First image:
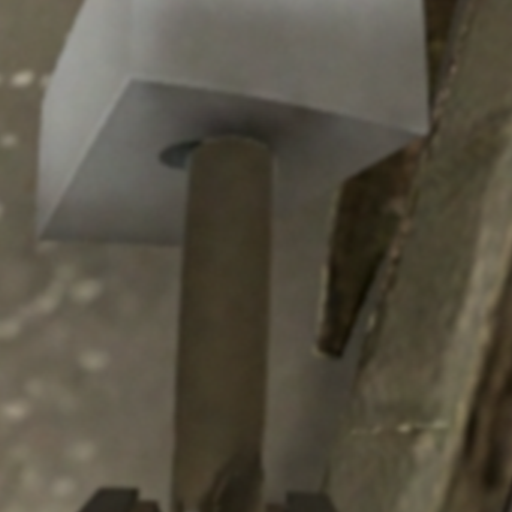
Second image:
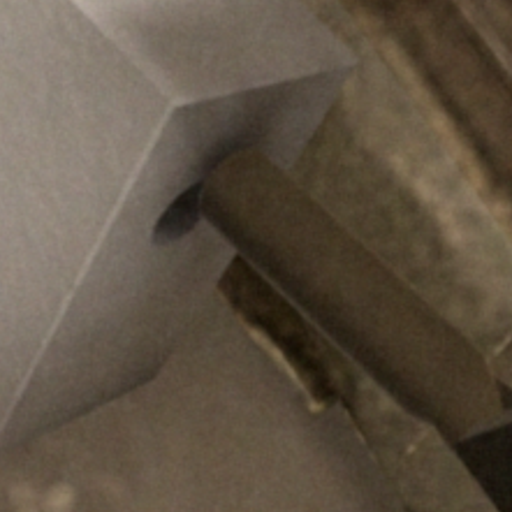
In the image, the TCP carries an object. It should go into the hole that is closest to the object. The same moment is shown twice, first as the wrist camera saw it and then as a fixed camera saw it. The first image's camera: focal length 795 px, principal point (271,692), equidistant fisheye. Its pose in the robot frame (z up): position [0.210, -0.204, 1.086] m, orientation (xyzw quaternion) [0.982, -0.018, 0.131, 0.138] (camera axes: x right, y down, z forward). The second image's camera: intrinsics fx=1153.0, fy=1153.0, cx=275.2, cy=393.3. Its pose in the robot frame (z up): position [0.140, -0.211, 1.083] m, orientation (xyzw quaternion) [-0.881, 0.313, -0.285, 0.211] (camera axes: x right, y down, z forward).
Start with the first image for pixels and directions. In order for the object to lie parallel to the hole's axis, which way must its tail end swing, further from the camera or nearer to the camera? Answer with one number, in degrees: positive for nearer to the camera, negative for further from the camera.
-7
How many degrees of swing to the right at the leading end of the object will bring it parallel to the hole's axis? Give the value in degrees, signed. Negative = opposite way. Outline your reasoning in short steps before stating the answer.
Leading end at (232,154)
30 mm back along its center line: (220,387)
If it were straight, that would be at (231,393)
The difference has a component of 10.5 px to the left
At about 8.88 px/mm, that's 10.5 / 8.88 = 1.2 mm
Its tail end leans asin(1.2 / 30) = 2° that way, so its leading end points to the right
Final answer: -2
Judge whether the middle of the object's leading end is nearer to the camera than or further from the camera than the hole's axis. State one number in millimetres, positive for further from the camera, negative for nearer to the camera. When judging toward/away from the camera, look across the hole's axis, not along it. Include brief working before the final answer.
The first image: leading end at (232,154), hole at (202,156)
The second image: leading end at (228,181), hole at (186,211)
Let g be the gap along the axis, d the offset away from the first image's camera, and s the offset to the right in the first image
s ≈ 3.5 mm
In the first image it looks -0.3 mm out along the axis: 0.92 g + 0.38 d - 0.01 s = -0.3
In the second image it looks 5.9 mm across the axis (right is positive): -0.53 d + 0.85 s = 5.9
Solving: g = 2.0 mm, d = -5.5 mm
Final answer: -5.5
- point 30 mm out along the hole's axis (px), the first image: (201,382)
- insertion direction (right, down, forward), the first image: [0.00, -0.96, -0.28]
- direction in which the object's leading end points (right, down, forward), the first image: [0.03, -0.99, -0.15]
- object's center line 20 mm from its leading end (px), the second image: (349,294)
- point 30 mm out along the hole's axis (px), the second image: (362,394)
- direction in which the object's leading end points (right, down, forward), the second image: [-0.67, -0.67, 0.32]
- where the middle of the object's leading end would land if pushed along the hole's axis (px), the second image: (217,169)
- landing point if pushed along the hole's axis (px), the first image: (232,140)
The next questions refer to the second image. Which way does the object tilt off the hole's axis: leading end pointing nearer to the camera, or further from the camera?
further
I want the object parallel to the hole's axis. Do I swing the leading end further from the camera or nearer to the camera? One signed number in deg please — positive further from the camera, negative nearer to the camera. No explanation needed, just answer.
-7
